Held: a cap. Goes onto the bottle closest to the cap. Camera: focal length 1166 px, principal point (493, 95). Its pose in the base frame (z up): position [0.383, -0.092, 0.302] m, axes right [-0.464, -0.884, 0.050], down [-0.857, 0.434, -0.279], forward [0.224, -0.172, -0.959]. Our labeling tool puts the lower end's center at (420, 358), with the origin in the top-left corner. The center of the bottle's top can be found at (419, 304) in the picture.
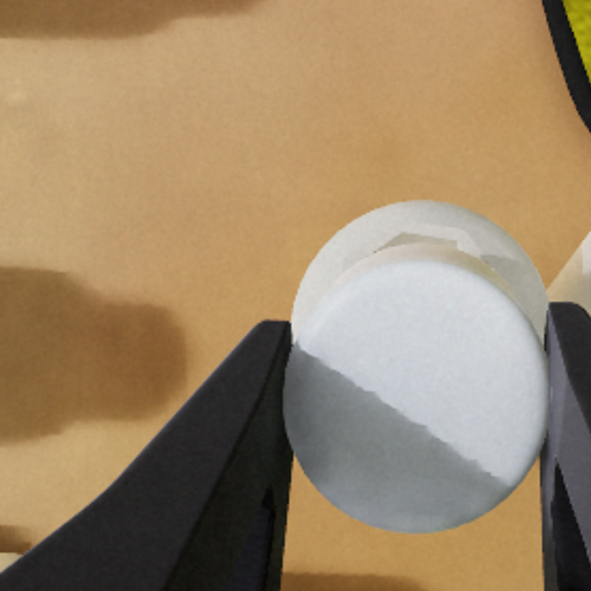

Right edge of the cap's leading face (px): (534, 358)
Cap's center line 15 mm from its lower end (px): (418, 383)
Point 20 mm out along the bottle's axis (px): (417, 282)
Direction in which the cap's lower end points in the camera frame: [-0.05, 0.06, 1.00]
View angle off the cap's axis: 9 degrees
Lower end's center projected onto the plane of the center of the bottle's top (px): (420, 360)
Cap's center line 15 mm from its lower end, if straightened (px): (418, 348)

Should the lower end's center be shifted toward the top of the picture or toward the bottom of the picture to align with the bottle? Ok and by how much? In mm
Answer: Up, 6.2 mm

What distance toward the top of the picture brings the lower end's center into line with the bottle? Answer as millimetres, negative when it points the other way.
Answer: +6.2

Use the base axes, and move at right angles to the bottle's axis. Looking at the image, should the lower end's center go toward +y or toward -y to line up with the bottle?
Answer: -y

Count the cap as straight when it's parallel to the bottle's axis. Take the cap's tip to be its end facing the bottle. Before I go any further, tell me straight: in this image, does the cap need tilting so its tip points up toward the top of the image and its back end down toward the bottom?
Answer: No

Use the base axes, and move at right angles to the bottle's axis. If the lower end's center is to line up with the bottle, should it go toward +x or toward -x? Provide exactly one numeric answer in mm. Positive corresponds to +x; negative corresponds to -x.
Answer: +5.6

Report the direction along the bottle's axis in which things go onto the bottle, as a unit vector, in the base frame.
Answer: [0.00, 0.00, -1.00]

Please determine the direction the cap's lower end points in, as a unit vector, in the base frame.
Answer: [0.19, -0.10, -0.98]

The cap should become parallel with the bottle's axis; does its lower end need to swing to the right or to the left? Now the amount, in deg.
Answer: 0 degrees
